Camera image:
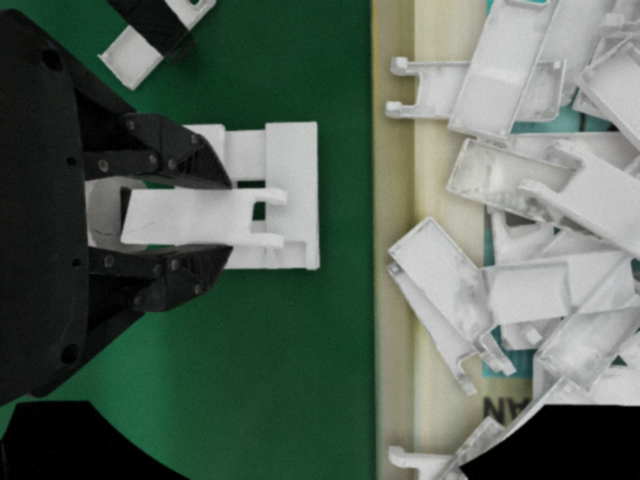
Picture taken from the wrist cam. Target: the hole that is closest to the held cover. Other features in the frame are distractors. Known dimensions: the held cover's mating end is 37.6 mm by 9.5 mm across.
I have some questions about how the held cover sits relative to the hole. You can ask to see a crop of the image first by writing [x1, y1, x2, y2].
[60, 100, 320, 360]
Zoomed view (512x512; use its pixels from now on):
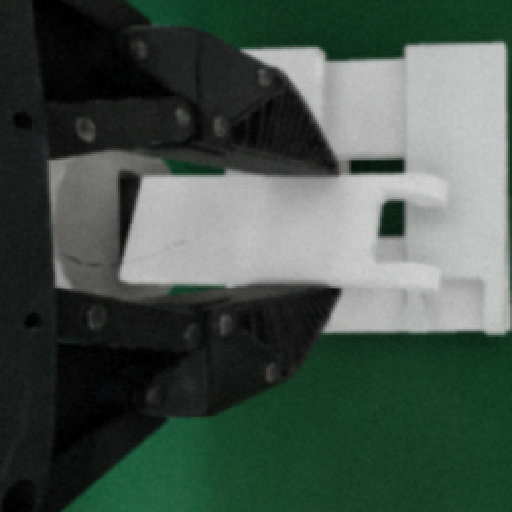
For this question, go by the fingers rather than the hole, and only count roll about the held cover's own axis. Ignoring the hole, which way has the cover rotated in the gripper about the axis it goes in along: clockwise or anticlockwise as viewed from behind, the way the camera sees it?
clockwise
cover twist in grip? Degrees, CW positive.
+20°
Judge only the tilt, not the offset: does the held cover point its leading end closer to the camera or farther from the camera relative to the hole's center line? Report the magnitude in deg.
2 degrees farther
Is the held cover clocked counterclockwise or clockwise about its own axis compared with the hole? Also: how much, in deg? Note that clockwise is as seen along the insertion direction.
18 degrees clockwise
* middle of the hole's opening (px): [131, 227]
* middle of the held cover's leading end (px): [138, 230]
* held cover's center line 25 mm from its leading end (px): [205, 230]
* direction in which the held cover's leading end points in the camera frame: [-0.99, -0.02, 0.12]
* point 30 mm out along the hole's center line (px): [213, 228]
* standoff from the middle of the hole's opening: 3 mm
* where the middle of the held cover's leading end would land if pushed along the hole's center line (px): [131, 230]
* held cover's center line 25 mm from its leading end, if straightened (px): [206, 230]
